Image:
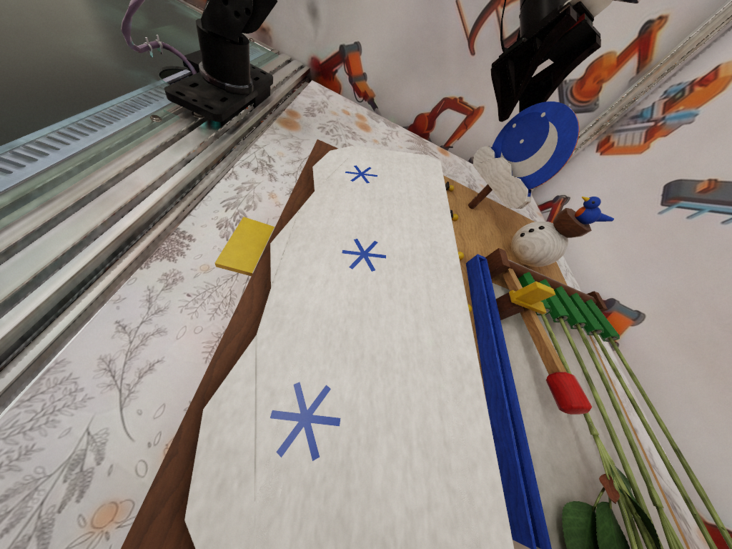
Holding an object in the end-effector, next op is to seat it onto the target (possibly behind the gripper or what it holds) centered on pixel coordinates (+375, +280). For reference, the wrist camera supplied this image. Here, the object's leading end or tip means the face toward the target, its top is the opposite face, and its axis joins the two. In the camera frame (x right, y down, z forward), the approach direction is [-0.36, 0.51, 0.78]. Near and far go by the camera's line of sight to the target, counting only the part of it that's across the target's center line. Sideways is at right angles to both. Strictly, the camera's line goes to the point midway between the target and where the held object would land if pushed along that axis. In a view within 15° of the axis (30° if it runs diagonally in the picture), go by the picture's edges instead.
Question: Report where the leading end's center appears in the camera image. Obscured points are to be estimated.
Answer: [365, 259]
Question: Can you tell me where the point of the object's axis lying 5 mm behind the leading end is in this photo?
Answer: [365, 254]
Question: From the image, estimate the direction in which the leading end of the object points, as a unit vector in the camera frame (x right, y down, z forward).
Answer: [-0.07, 0.56, 0.82]
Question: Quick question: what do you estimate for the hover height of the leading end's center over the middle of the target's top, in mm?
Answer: 22.7 mm
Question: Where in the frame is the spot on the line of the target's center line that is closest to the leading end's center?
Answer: [388, 265]
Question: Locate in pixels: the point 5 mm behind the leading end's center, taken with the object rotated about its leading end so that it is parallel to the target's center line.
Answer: [367, 254]
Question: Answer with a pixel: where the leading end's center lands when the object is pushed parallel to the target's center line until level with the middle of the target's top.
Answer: [354, 275]
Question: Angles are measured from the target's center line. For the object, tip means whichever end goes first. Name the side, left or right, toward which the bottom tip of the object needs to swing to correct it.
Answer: left
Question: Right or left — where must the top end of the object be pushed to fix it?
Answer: It must be pushed to the right.
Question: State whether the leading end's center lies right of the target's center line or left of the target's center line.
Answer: Left
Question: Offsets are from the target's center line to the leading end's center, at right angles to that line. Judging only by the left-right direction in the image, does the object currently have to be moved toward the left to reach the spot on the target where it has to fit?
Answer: No
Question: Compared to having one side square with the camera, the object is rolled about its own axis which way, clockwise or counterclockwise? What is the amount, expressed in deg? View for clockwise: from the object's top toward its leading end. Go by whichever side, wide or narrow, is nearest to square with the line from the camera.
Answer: Clockwise, 0.8 degrees
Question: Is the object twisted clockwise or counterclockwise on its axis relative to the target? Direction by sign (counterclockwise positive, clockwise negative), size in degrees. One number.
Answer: 0.2
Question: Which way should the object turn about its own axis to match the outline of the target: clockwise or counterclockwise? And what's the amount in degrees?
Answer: Clockwise, 0.2 degrees
